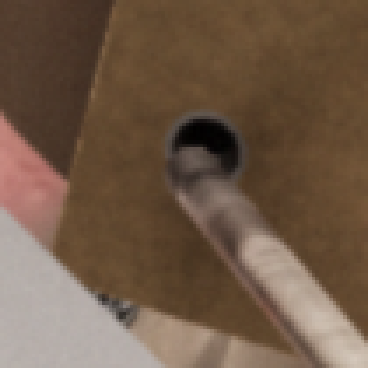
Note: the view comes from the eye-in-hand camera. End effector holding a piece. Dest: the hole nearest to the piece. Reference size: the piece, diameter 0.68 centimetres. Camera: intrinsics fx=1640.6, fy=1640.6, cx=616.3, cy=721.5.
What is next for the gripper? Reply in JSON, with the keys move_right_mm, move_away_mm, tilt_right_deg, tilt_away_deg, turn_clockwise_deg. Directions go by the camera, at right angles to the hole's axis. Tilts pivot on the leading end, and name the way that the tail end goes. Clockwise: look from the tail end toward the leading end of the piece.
{"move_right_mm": 1.6, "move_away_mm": -2.0, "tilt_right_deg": -25, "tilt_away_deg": -6, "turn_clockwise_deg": 0}
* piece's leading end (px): (190, 172)
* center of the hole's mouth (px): (206, 151)
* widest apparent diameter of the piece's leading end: 54 px
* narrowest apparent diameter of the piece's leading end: 48 px
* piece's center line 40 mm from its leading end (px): (332, 347)
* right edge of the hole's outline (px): (240, 157)
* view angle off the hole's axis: 19°
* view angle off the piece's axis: 35°
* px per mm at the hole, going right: 8.4
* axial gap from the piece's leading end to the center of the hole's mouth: 3.0 mm
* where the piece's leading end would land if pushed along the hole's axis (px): (191, 164)
